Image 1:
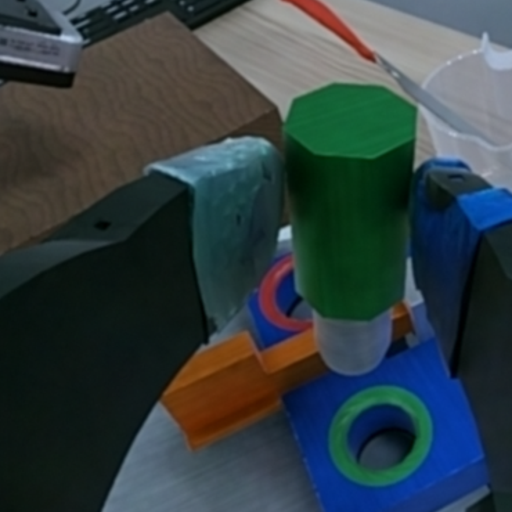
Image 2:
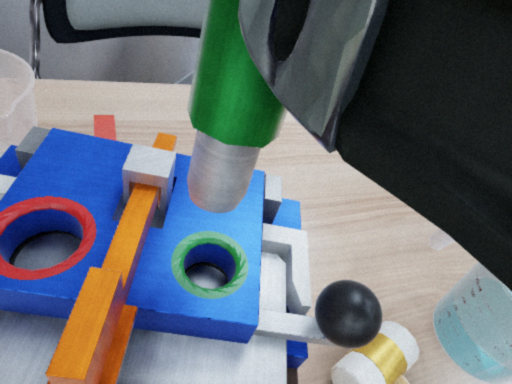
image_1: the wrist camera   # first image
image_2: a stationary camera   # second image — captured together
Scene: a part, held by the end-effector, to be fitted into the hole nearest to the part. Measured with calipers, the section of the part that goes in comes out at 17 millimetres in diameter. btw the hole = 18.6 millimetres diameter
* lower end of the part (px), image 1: [352, 349]
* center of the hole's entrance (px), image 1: [380, 433]
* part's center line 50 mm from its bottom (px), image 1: [352, 179]
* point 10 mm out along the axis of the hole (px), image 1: [372, 413]
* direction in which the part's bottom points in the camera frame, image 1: [-0.03, 0.77, 0.64]
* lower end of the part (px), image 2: [213, 197]
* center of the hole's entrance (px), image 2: [210, 262]
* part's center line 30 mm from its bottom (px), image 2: [239, 100]
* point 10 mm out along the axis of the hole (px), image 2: [215, 246]
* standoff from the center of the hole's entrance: 32 mm
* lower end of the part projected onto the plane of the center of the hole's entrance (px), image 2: [200, 257]
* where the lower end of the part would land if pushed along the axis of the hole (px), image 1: [378, 418]

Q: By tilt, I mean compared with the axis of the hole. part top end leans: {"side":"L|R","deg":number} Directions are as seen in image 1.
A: {"side":"R","deg":12.0}

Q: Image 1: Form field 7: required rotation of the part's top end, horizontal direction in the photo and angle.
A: Left, 12.0°

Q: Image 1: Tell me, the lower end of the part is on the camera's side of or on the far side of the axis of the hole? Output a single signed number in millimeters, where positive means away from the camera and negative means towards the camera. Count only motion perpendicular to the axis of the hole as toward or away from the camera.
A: 4

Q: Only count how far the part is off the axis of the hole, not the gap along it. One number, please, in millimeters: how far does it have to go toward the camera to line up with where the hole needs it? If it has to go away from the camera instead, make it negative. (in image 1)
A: +4 mm
